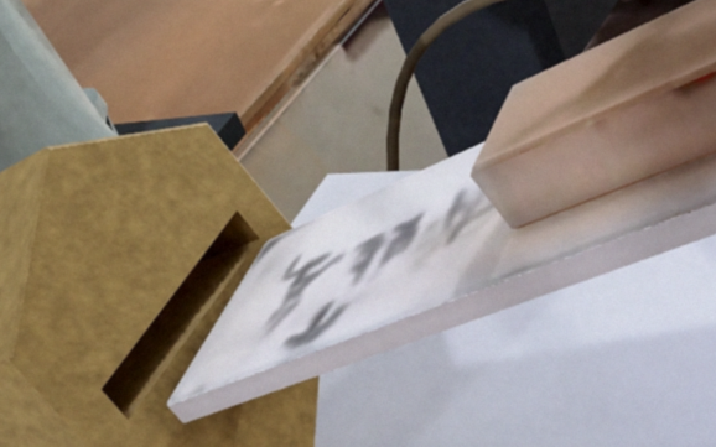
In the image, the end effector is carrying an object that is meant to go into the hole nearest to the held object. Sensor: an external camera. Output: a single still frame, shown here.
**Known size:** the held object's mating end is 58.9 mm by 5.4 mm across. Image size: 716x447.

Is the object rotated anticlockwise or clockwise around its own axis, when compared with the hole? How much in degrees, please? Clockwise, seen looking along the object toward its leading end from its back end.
Anticlockwise, 1 degree
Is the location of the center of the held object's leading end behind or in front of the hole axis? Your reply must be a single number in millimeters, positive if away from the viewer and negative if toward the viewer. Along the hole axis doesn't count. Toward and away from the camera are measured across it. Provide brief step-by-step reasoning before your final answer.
Leading end at (225, 326), hole at (186, 308)
Gap along the axis ≈ 4.7 mm
Pushed straight in, it lands at (212, 331)
Its miss has a component of 17.5 px away from the viewer
Scale that way ≈ 3.28 px/mm
Offset = 17.5 / 3.28 = 5.3 mm
So: 5.3
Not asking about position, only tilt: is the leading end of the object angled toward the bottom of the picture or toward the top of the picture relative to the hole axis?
Down
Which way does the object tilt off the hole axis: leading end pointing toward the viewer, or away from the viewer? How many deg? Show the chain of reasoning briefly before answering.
Leading end at (225, 326)
50 mm back along its center line: (387, 261)
If it were straight, that would be at (380, 274)
The difference has a component of 11.9 px away from the viewer
At about 3.21 px/mm, that's 11.9 / 3.21 = 3.7 mm
Its back end leans asin(3.7 / 50) = 4° that way, so its leading end points toward the viewer
So: Toward, 4 degrees
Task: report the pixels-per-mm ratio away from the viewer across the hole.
3.3
